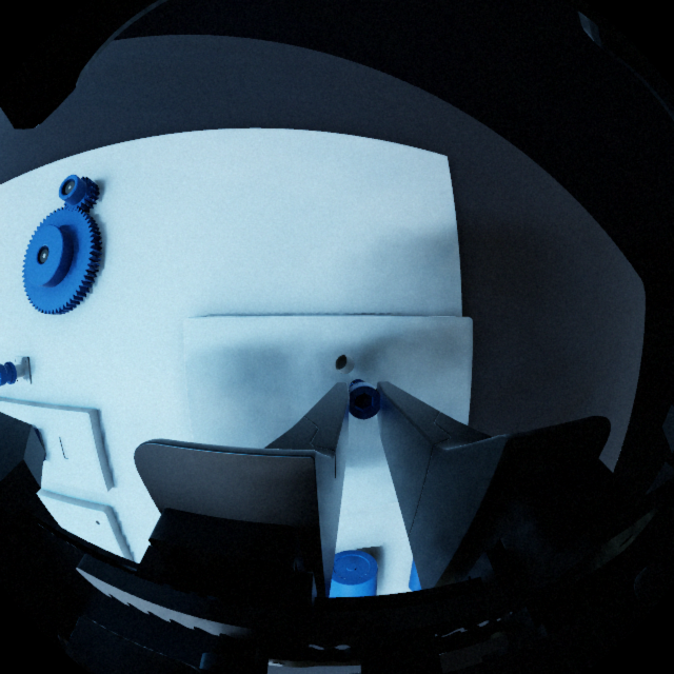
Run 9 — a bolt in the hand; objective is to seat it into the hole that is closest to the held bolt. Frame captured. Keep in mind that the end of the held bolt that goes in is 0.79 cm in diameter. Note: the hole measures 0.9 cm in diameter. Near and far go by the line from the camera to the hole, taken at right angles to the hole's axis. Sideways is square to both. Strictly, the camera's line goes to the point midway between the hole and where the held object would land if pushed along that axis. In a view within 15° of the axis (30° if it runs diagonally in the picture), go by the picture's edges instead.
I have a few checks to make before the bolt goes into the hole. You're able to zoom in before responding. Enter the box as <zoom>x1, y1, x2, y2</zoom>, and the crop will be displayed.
<zoom>310, 330, 420, 440</zoom>
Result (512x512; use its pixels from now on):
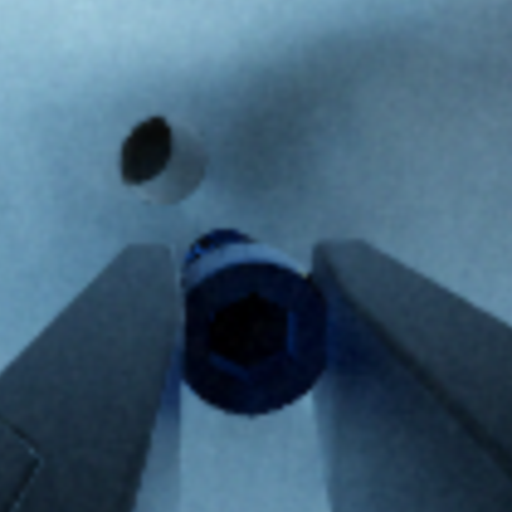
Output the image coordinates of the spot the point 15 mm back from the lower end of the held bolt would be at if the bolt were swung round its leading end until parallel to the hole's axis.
(274, 303)
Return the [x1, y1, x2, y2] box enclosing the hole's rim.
[121, 116, 207, 204]
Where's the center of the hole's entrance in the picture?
(164, 160)
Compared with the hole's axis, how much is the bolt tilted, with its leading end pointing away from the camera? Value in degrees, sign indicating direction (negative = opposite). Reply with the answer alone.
11
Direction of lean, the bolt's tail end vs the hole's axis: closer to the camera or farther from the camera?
closer
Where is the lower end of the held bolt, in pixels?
(224, 268)
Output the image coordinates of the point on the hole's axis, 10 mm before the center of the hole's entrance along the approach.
(191, 173)
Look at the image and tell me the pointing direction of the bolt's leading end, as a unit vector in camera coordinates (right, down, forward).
[-0.01, -0.02, 1.00]
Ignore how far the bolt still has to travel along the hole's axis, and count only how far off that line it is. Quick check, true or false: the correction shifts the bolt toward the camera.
True
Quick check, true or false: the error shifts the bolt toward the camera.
False
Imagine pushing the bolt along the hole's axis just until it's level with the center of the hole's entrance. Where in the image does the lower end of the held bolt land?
(198, 250)
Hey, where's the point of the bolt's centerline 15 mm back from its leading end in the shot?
(237, 302)
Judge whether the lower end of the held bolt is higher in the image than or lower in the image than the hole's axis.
lower
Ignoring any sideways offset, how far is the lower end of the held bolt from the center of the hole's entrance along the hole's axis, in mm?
9 mm
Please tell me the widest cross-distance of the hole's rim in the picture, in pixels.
89
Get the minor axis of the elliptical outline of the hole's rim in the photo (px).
85
